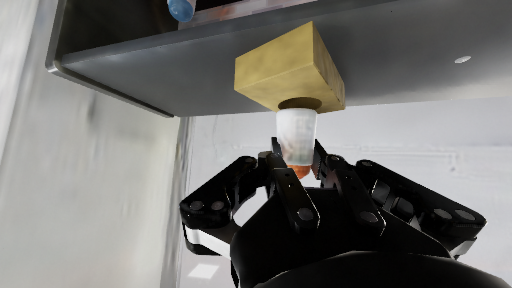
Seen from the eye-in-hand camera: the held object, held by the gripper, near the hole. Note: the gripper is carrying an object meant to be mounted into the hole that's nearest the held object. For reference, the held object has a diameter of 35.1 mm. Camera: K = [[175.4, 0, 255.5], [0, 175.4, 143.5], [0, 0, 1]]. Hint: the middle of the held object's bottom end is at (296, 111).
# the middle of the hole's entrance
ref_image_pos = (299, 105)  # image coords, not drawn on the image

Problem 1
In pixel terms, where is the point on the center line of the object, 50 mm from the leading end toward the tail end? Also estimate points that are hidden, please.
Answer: (294, 167)
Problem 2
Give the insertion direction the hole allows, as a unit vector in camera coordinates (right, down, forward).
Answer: [0.03, -0.99, 0.15]
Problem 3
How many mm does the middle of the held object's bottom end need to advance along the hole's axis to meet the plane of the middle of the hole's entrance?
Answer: 2.8 mm
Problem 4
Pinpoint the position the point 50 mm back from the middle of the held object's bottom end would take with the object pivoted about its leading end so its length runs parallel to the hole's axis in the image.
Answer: (296, 168)
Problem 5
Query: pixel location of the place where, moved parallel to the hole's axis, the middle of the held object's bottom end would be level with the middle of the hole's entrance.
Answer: (296, 108)
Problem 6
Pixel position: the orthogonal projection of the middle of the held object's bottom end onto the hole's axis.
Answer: (299, 109)
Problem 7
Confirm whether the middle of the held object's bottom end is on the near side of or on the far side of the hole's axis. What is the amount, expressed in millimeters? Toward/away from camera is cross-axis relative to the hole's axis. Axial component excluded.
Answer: Hard to tell from this view: somewhere between 3.0 mm to the near side and 8.0 mm to the far side. I'd look again from closer, or from another side.
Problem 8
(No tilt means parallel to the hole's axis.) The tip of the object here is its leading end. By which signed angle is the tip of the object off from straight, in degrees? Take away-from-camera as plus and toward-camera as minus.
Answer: -8°
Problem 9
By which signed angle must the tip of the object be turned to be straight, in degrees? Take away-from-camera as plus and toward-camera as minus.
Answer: +8°
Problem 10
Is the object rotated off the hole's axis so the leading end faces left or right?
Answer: Right
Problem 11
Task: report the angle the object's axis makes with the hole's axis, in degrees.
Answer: 9°
